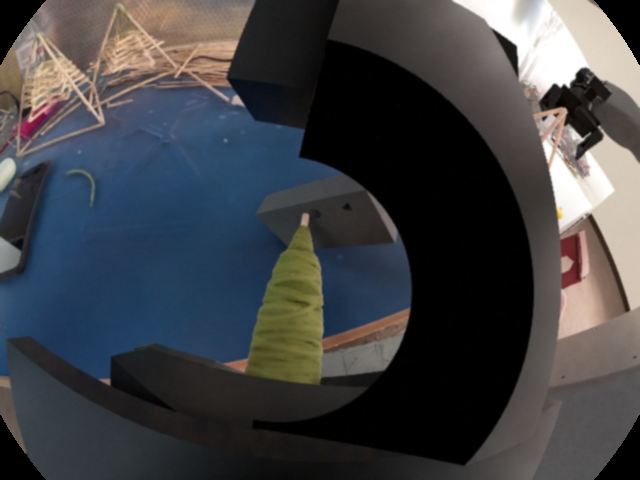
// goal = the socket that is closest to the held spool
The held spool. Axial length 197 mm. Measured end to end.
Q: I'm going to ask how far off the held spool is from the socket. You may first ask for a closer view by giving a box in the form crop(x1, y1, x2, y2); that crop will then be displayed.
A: crop(250, 180, 350, 280)
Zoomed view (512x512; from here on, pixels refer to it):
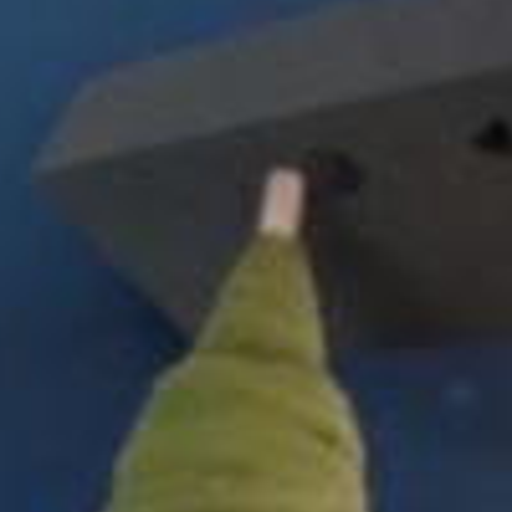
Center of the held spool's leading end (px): [286, 177]
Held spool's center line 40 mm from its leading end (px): [241, 476]
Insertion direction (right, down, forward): [0.31, -0.80, 0.52]
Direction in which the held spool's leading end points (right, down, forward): [0.09, -0.85, 0.51]
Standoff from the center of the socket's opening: 1.1 mm
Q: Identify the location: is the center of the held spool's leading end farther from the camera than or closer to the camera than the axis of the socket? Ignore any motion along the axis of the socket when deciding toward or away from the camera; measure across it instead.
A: Farther
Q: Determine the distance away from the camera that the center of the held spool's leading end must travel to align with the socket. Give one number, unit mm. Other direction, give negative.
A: -3.5
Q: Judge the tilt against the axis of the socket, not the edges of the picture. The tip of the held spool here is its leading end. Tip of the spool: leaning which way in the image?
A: Left
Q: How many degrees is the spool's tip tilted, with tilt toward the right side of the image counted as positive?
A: -13°
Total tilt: 13°
